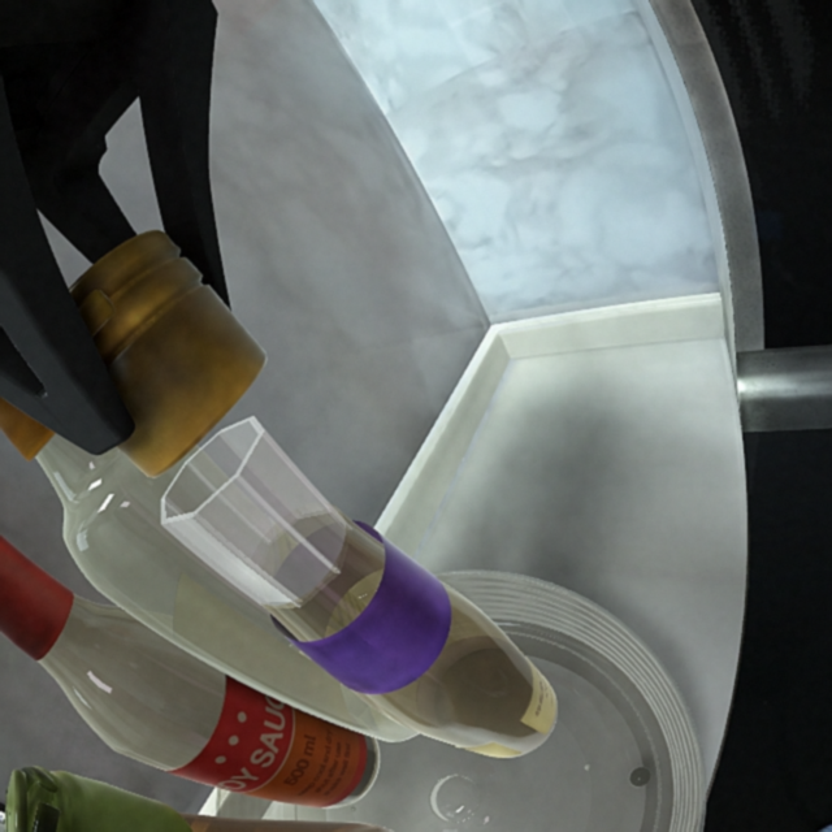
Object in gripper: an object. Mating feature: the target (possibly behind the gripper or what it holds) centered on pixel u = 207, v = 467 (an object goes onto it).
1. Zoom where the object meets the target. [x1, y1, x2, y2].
[0, 110, 460, 570]
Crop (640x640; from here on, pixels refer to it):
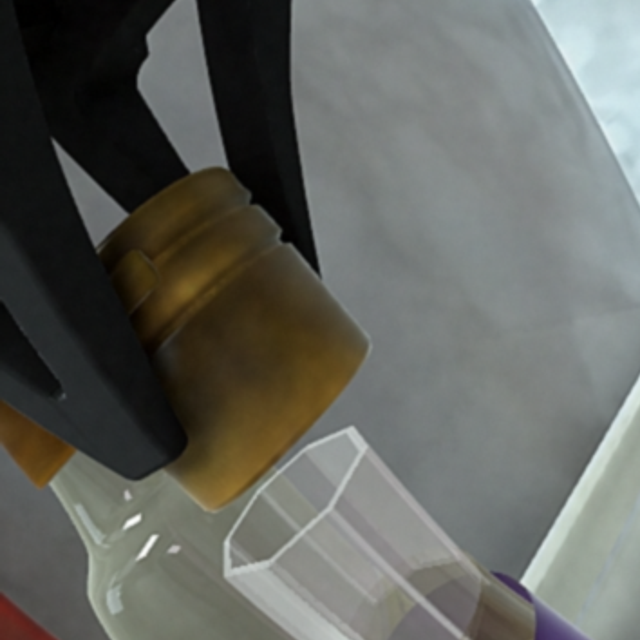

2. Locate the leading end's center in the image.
[287, 423]

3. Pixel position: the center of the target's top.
[289, 497]

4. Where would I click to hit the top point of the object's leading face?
[369, 341]

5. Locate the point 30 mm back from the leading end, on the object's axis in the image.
[149, 266]

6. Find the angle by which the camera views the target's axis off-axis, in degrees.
72°

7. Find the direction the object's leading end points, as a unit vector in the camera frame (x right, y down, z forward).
[0.55, 0.70, 0.46]

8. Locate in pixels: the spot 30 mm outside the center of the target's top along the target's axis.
[145, 325]

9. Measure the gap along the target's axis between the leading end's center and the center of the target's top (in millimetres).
7 mm

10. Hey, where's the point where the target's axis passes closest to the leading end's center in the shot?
[257, 462]

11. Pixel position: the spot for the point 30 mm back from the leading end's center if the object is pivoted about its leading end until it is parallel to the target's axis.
[158, 254]

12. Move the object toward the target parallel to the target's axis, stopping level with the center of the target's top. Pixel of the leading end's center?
[316, 457]

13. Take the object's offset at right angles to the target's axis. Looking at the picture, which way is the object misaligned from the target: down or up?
Up

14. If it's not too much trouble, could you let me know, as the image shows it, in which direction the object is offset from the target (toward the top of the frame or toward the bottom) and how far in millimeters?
Toward the top of the frame, 7 mm

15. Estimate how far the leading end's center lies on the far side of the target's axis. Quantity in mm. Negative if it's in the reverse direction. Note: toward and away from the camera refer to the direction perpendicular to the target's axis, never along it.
4

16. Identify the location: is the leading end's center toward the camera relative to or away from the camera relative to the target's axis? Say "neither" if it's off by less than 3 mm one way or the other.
away

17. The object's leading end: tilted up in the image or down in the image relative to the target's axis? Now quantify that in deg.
up, 4°

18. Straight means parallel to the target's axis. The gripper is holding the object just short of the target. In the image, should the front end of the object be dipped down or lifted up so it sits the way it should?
down

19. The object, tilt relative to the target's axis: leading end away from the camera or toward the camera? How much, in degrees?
toward, 5°

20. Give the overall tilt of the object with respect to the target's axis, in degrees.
6°
